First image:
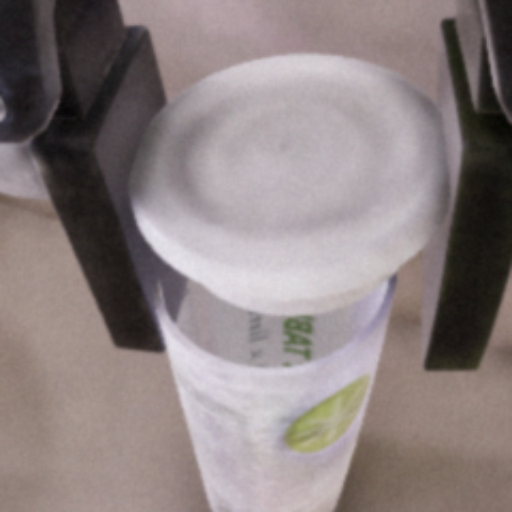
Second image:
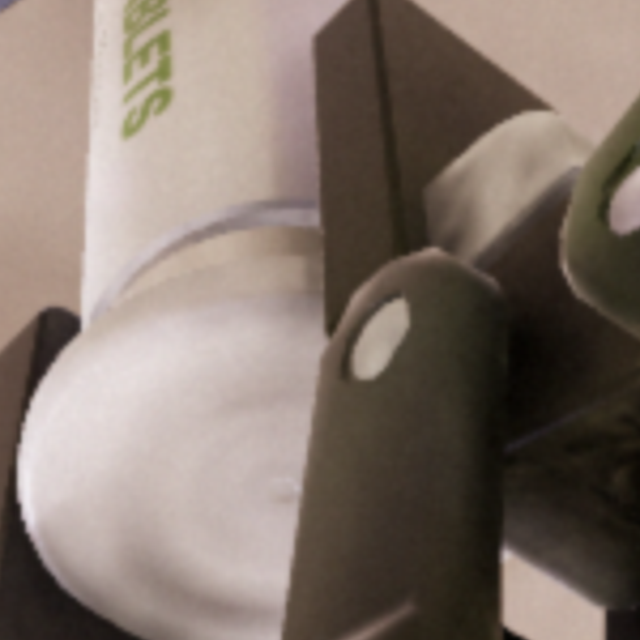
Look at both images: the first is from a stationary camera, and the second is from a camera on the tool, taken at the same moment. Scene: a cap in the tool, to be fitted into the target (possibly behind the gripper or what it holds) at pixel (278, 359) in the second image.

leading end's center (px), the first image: [297, 217]
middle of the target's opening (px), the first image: [273, 265]
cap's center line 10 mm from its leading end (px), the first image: [291, 152]
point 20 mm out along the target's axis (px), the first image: [268, 144]
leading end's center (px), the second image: [282, 379]
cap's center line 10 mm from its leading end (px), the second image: [282, 481]
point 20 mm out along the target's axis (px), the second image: [299, 557]
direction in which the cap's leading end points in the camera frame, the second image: [-0.09, -0.45, 0.89]
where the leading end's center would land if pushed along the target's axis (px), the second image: [276, 322]
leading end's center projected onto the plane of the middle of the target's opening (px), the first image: [297, 251]

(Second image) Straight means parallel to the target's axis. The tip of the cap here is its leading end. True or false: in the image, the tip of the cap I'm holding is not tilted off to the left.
True

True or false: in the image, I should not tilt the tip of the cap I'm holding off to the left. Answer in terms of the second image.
False

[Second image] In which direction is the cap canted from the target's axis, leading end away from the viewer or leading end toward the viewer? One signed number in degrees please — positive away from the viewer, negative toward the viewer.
-1

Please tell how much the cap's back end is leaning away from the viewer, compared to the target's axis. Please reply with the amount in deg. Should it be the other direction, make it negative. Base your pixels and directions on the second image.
1

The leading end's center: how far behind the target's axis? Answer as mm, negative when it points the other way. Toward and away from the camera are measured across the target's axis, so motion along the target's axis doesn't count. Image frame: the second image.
-3.5

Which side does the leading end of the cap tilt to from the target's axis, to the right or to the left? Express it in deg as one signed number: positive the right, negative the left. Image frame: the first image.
3

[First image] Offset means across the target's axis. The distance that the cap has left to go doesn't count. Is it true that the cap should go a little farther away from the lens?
No
